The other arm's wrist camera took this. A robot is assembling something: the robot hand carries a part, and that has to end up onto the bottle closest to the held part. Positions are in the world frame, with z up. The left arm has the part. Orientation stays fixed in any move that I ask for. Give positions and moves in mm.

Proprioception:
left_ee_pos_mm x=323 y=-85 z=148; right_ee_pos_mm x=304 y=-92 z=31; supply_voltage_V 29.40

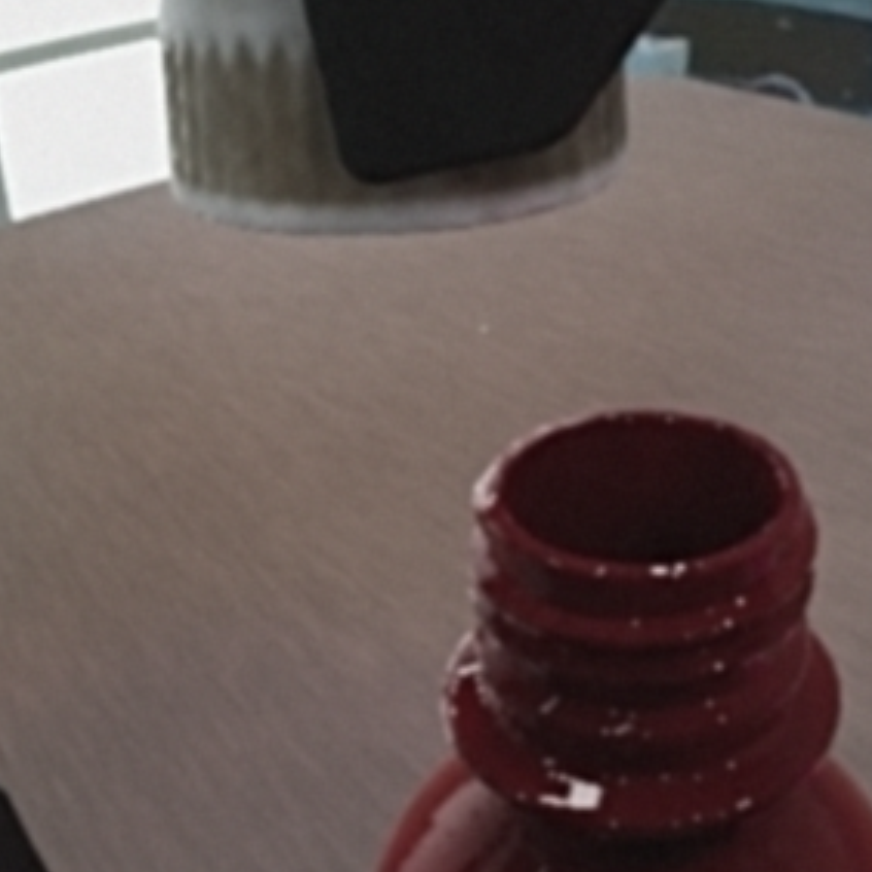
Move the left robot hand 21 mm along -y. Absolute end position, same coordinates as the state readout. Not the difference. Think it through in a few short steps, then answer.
Now at x=323 y=-85 z=148
Move by x=0 y=-21 z=0
x: 323 + 0 = 323
y: -85 - 21 = -106
z: 148 + 0 = 148
Final answer: x=323 y=-106 z=148

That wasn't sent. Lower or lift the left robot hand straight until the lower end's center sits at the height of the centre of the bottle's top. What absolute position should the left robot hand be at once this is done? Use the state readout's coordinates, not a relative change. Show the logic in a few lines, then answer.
Now at x=323 y=-85 z=148
Move by x=0 y=0 z=-25
x: 323 + 0 = 323
y: -85 + 0 = -85
z: 148 - 25 = 123
Final answer: x=323 y=-85 z=123
